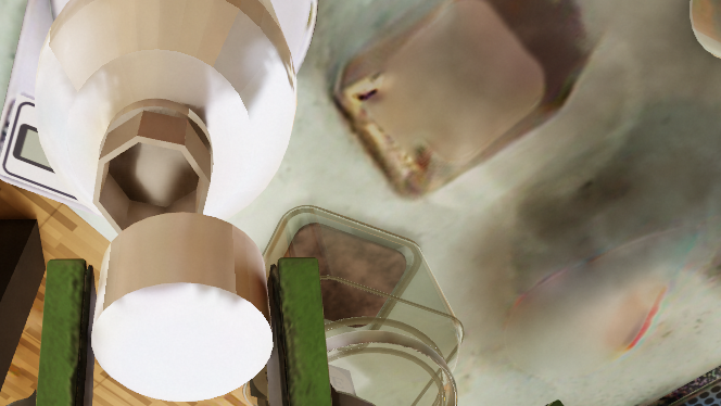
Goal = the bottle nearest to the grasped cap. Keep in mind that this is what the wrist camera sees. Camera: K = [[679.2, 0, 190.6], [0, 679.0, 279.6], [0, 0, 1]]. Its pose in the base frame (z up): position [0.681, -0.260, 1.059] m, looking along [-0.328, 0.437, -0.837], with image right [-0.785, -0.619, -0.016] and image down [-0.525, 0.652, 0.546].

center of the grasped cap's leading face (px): (183, 275)
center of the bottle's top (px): (150, 193)
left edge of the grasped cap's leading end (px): (101, 269)
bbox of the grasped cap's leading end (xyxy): [101, 211, 265, 329]
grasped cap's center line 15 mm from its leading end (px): (182, 332)
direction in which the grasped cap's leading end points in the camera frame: [0.00, -0.71, 0.71]
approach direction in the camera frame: [0.02, -0.55, 0.84]
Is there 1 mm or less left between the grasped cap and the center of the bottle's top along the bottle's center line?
no
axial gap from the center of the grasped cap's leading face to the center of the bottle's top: 2.58 cm
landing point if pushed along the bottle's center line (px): (186, 215)
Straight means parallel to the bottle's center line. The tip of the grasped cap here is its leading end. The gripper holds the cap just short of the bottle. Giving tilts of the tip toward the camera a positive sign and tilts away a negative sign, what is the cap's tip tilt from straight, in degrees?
+12°
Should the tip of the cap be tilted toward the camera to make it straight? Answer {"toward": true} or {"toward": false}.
{"toward": false}
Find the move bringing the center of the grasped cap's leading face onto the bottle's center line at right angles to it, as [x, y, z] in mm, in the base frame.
[9.9, 0.4, 0.0]
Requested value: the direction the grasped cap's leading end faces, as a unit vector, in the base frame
[0.14, -0.15, -0.98]
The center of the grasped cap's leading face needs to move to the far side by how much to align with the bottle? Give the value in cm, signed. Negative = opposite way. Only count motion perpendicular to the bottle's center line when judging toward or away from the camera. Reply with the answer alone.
-0.50
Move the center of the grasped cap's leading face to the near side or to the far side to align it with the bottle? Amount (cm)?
0.50 cm to the near side
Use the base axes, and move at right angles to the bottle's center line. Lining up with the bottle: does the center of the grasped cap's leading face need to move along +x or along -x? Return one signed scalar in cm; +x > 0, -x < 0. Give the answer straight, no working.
0.99
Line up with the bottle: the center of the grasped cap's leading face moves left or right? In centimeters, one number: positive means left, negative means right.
0.86
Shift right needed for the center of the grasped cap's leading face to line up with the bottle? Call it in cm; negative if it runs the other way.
-0.86
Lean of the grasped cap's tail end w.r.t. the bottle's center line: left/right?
right
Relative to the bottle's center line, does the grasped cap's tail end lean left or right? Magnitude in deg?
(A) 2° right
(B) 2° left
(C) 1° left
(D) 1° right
A
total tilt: 12°
